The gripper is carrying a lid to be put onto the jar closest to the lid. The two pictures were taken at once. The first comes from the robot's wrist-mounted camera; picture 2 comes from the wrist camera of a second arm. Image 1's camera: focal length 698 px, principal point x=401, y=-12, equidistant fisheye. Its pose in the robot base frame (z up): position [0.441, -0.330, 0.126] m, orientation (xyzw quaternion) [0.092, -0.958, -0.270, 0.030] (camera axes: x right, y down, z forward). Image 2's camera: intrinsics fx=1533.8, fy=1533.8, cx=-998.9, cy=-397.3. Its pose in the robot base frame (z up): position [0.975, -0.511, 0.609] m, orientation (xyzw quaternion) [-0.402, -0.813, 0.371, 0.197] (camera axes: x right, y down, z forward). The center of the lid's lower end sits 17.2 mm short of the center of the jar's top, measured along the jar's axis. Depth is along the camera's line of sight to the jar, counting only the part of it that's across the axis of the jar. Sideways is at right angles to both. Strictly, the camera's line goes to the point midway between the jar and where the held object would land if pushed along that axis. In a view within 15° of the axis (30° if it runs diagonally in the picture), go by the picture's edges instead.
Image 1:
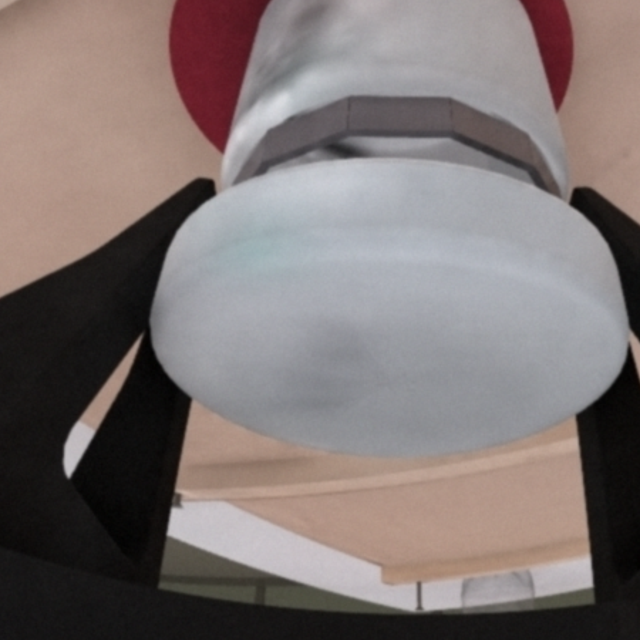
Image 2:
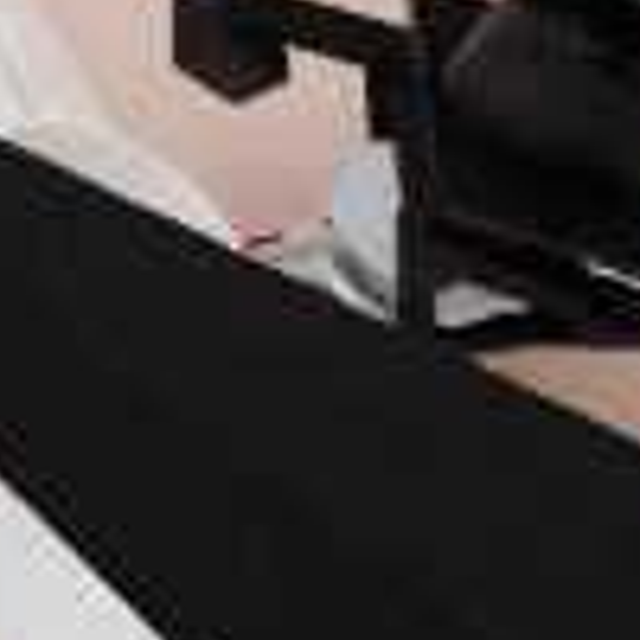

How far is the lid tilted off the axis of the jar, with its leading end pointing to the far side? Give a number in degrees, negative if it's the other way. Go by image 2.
1

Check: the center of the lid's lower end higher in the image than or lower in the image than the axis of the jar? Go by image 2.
Higher

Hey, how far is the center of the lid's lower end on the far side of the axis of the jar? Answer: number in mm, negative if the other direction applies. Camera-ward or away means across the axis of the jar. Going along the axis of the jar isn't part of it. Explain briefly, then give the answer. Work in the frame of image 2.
Image 2: leading end at x=420, y=231, jar at x=417, y=261
Image 1: leading end at x=390, y=312, jar at x=396, y=248
Let g be the gap along the axis, d the offset away from image 2's camera, and s the offset downward in image 2
s ≈ -6.0 mm
In image 2 it looks 9.1 mm out along the axis: 0.74 g + 0.67 d = 9.1
In image 1 it looks -0.8 mm across the axis (right is positive): 0.8 d - 0.6 s = -0.8
Solving: g = 17.3 mm, d = -5.5 mm
Answer: -5.5
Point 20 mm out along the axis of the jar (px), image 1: x=396, y=358
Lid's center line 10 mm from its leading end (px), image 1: x=388, y=377
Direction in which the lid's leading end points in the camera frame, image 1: [0.01, -0.52, 0.85]
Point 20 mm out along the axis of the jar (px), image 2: x=451, y=235
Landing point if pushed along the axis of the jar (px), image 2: x=392, y=254
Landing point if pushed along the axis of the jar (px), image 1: x=390, y=216

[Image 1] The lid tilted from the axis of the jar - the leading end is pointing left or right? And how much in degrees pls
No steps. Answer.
1° right

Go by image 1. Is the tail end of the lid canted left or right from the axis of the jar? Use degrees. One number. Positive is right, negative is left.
-1
